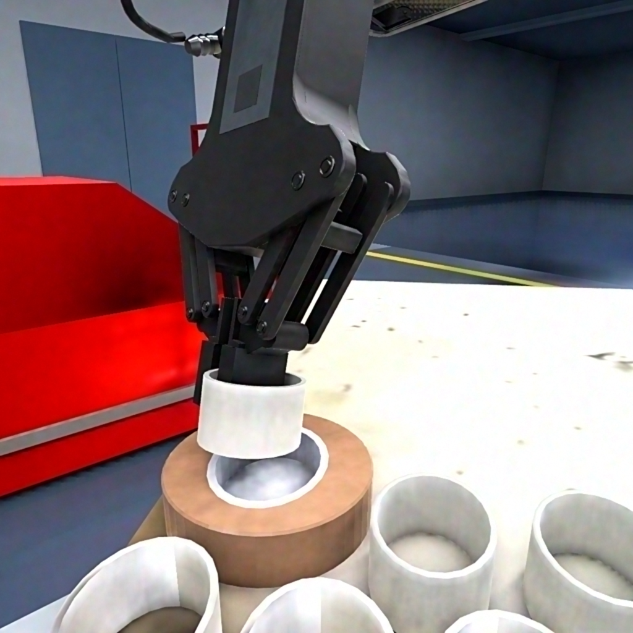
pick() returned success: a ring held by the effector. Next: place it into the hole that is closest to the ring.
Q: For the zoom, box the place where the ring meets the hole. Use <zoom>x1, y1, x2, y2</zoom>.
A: <zoom>130, 310, 400, 580</zoom>
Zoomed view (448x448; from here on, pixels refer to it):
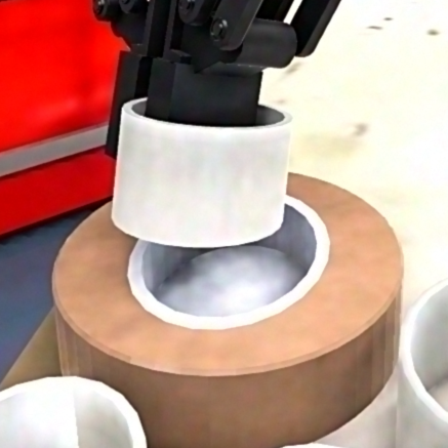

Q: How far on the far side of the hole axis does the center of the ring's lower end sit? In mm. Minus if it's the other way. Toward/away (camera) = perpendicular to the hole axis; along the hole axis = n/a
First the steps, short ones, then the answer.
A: Bottom at (199,216), hole at (231,249)
Gap along the axis ≈ 5.1 mm
Pushed straight in, it lands at (200,242)
Its miss has a component of 8.6 px away from the camera
Scale that way ≈ 3.36 px/mm
Offset = 8.6 / 3.36 = 2.6 mm
Final answer: 2.6

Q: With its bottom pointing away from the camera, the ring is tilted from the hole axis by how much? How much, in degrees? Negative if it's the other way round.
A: -15
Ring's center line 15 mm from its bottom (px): (208,127)
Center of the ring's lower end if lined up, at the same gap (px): (230,222)
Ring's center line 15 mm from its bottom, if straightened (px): (196,134)
